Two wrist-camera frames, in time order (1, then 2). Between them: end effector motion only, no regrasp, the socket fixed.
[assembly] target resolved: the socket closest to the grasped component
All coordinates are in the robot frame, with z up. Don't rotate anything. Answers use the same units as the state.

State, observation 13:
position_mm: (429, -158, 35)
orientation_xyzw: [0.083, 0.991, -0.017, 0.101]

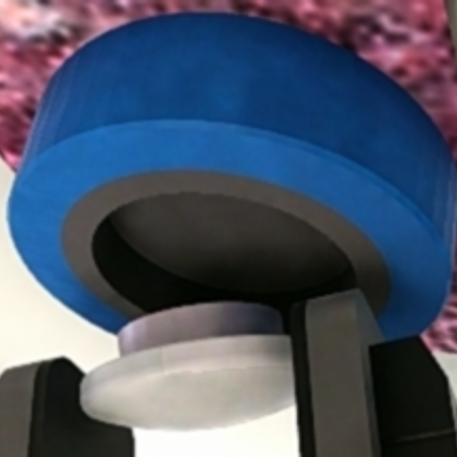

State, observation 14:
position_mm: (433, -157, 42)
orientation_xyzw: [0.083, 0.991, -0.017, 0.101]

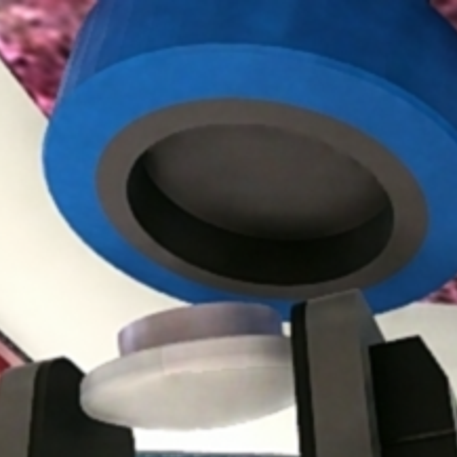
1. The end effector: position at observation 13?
(429, -158, 35)
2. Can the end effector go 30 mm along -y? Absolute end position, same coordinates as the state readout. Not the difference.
(433, -187, 42)
